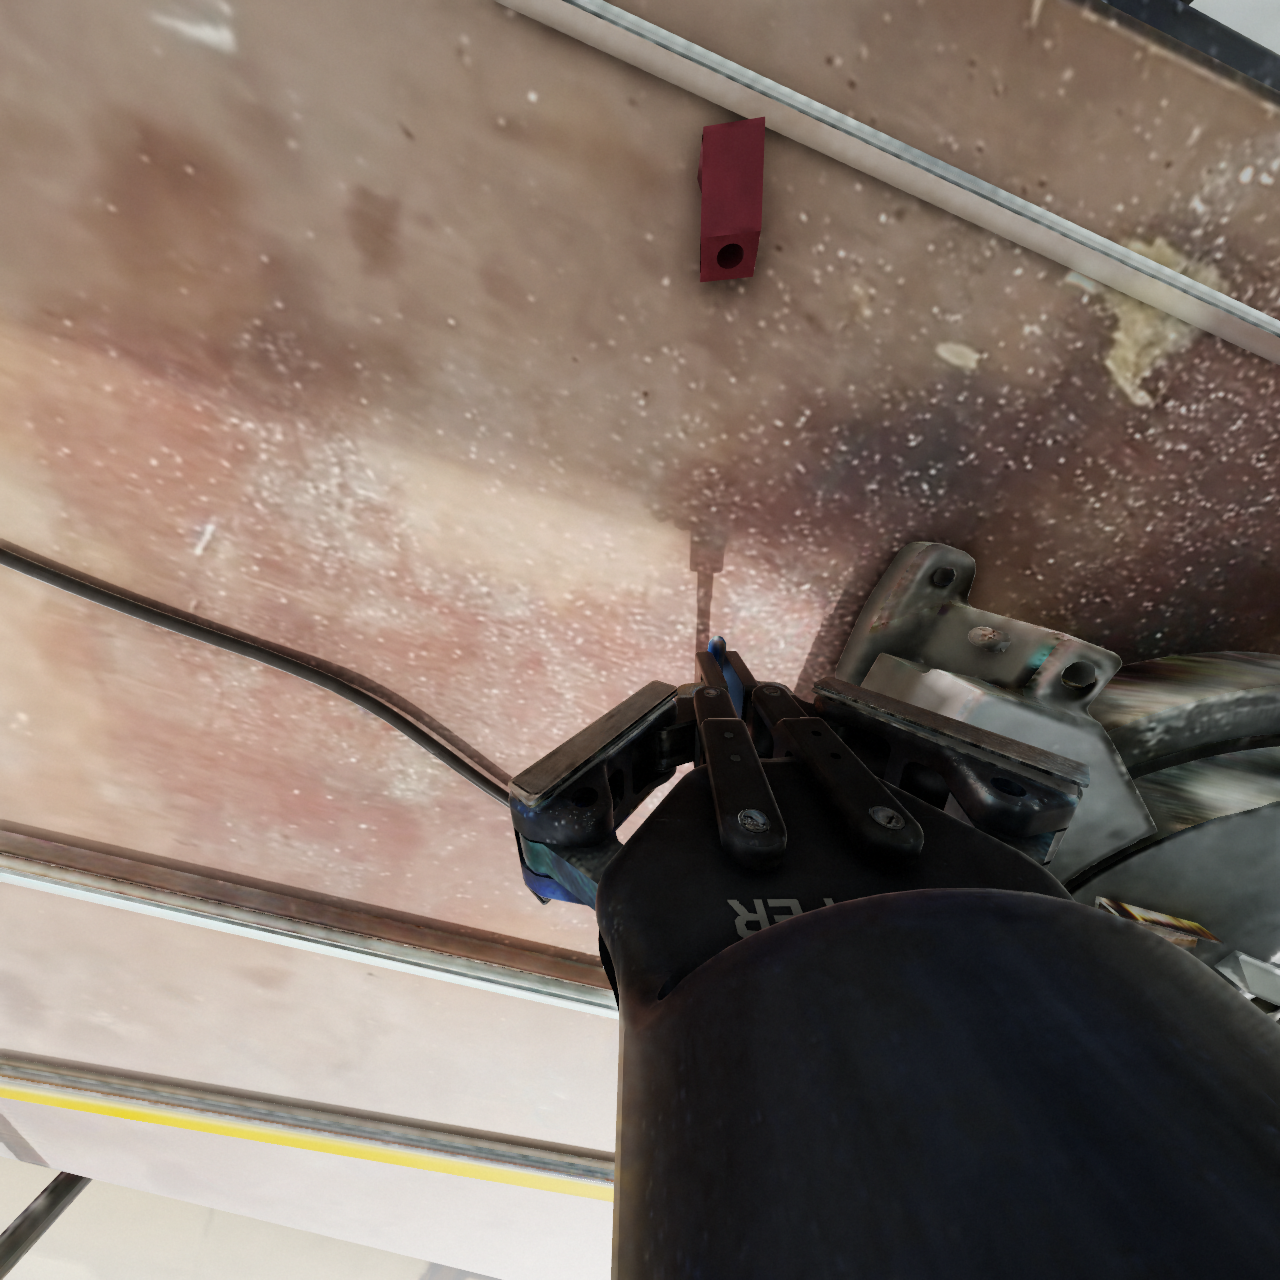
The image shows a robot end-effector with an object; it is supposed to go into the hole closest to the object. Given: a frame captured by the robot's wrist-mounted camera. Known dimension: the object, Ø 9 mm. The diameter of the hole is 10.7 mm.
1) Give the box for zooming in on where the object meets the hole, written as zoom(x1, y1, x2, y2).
zoom(430, 50, 1120, 740)
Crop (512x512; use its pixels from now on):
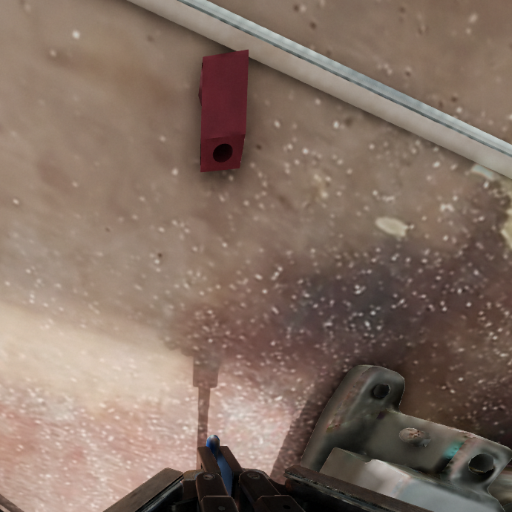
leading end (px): (213, 436)
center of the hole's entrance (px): (222, 153)
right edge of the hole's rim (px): (232, 151)
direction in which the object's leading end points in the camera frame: [-0.02, -0.88, -0.48]
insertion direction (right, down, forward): [0.02, -1.00, -0.06]
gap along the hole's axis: 156.1 mm
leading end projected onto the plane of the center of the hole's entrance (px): (222, 153)
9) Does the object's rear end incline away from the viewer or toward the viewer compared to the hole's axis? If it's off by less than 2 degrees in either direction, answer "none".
away
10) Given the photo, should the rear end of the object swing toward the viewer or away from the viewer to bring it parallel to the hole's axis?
toward
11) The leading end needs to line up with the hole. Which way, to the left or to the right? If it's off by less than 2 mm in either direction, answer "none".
none
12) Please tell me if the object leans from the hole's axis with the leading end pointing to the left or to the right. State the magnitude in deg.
right, 3 degrees
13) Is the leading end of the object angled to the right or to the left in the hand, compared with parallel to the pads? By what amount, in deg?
0 degrees
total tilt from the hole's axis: 26 degrees
